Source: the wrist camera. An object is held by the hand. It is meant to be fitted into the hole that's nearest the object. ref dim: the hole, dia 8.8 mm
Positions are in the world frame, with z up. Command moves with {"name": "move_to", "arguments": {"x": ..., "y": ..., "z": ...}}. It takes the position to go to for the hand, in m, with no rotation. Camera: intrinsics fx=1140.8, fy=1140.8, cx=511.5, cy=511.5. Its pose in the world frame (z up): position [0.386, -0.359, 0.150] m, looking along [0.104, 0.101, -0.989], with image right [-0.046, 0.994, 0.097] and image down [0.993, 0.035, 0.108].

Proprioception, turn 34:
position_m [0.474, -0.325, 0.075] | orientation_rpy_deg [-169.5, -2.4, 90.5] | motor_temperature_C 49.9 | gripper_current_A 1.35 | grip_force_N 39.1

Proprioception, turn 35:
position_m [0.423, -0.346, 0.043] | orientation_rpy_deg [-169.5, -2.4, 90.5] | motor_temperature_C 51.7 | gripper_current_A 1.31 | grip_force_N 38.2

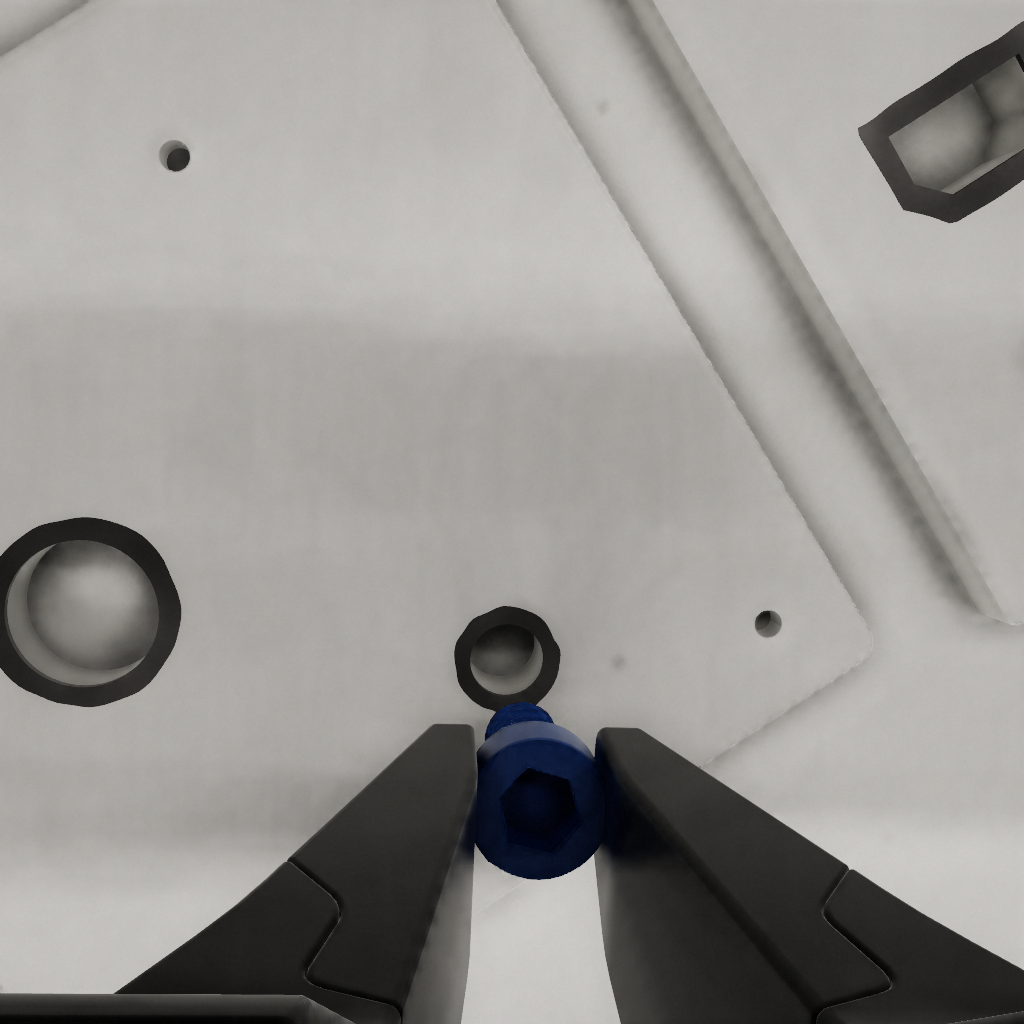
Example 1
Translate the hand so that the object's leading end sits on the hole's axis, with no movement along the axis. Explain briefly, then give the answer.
Now at [0.423, -0.346, 0.043]
Move by [-0.007, -0.001, 0.000]
x: 0.423 - 0.007 = 0.416
y: -0.346 - 0.001 = -0.347
z: 0.043 + 0.000 = 0.043
Answer: {"name": "move_to", "arguments": {"x": 0.416, "y": -0.347, "z": 0.043}}
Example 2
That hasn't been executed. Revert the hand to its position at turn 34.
{"name": "move_to", "arguments": {"x": 0.474, "y": -0.325, "z": 0.075}}
